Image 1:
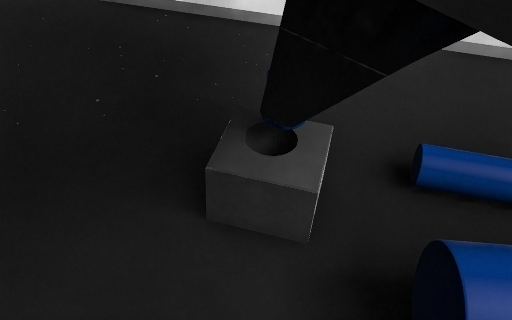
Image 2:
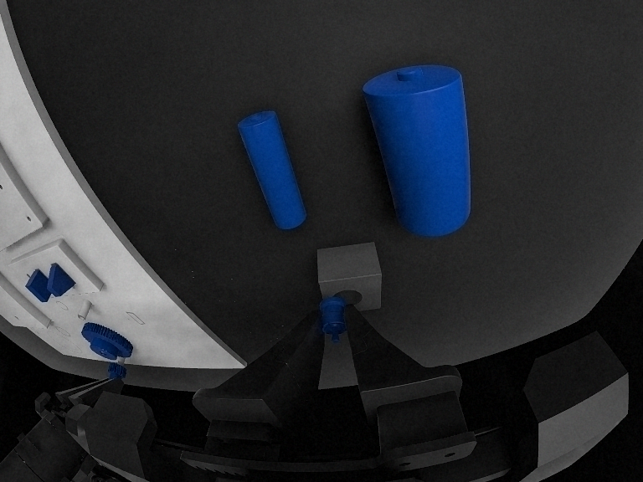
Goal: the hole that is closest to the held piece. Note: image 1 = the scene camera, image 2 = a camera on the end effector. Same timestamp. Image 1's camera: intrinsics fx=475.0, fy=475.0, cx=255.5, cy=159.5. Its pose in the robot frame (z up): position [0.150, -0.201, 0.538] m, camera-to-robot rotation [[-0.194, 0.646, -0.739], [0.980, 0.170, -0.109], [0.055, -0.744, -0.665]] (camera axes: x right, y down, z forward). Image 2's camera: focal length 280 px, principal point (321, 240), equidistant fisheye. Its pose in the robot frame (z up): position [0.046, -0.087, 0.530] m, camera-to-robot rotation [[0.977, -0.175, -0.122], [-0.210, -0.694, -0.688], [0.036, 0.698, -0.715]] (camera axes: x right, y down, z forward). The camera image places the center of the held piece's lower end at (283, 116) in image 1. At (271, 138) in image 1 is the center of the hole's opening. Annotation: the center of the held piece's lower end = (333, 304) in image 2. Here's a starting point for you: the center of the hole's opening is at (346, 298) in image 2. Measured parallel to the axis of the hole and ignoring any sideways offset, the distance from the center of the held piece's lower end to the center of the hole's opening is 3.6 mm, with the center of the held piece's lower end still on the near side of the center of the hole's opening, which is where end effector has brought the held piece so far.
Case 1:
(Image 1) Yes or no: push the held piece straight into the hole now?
No. Shift the held piece 3 mm left and 7 mm toward the camera. Then slide it straight in.
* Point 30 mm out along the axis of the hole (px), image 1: (279, 51)
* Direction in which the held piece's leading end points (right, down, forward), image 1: [-0.07, 0.75, 0.66]
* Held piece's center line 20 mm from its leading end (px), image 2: (335, 337)
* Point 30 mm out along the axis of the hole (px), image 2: (352, 349)
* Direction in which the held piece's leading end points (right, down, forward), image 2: [-0.03, -0.69, 0.73]
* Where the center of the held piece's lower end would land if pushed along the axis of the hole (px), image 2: (332, 298)
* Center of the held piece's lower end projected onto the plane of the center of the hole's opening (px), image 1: (282, 125)
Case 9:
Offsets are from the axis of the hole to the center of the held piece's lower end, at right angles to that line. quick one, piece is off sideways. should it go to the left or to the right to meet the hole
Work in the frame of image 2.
to the right
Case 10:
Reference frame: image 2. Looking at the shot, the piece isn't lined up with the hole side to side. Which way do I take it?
Right
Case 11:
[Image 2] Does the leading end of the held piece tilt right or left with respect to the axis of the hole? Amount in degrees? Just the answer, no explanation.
0 deg
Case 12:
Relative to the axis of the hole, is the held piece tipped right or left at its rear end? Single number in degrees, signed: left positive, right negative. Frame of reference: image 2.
0
